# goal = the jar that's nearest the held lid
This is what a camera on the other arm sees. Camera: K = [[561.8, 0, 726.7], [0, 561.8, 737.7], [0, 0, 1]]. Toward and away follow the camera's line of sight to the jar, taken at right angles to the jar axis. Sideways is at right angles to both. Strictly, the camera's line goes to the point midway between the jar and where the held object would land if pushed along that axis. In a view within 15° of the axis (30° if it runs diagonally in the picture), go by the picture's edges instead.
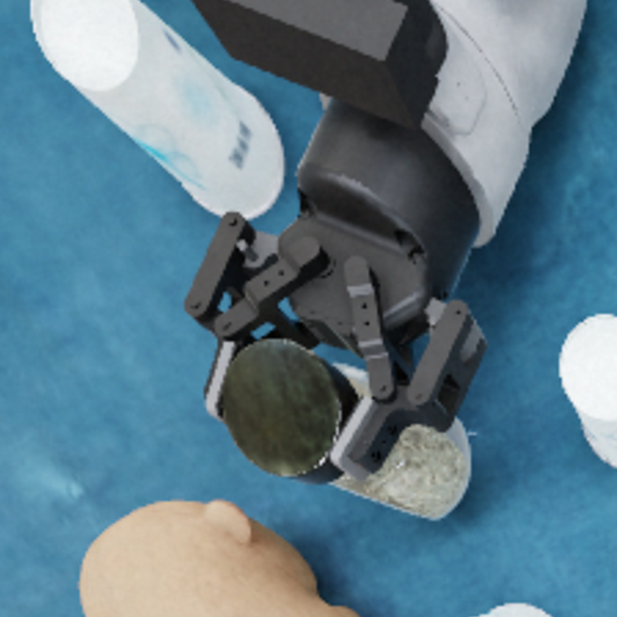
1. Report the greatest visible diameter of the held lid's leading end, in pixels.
133 px
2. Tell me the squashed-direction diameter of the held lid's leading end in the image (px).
109 px
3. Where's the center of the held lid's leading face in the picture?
[308, 421]
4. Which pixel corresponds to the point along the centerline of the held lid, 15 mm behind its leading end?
[284, 410]
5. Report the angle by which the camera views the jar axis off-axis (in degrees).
35°
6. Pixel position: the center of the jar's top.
[329, 424]
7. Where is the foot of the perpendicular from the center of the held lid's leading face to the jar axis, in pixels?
[317, 419]
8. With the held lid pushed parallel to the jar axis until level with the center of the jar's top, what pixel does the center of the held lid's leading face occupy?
[320, 426]
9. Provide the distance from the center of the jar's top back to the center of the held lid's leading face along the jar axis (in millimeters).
9.3 mm
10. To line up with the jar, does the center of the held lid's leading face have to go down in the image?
No
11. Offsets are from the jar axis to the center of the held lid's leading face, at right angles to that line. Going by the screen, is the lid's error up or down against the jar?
The error is down on the screen.
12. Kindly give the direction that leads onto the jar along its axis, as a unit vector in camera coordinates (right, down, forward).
[0.01, -0.23, 0.97]
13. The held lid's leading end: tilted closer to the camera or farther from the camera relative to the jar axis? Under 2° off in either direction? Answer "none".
Closer
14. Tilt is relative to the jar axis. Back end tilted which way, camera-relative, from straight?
Away from the camera.
